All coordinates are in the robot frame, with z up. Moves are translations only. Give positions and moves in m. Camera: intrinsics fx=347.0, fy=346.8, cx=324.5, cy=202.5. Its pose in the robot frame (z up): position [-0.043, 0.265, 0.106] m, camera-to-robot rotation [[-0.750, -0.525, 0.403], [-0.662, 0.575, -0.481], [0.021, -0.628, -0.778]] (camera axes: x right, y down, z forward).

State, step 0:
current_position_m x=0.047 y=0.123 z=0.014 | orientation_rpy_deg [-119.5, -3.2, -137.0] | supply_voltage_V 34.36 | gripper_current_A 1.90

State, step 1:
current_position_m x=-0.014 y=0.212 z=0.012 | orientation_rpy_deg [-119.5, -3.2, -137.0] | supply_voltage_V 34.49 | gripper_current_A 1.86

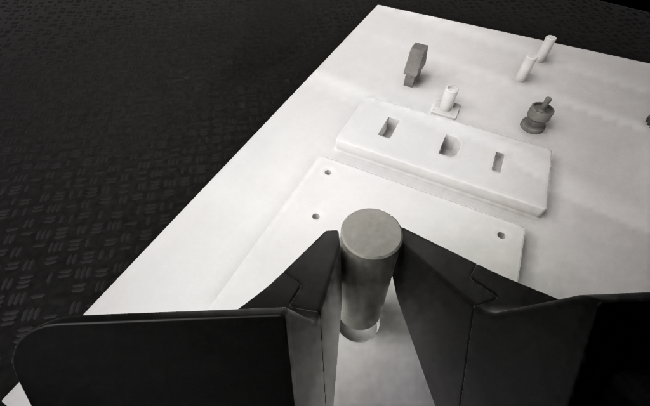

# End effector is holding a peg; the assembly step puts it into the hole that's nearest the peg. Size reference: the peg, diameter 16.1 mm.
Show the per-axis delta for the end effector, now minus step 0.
x=-0.061 y=0.089 z=-0.002
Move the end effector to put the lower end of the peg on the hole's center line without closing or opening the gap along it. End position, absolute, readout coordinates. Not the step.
x=-0.014 y=0.211 z=0.012
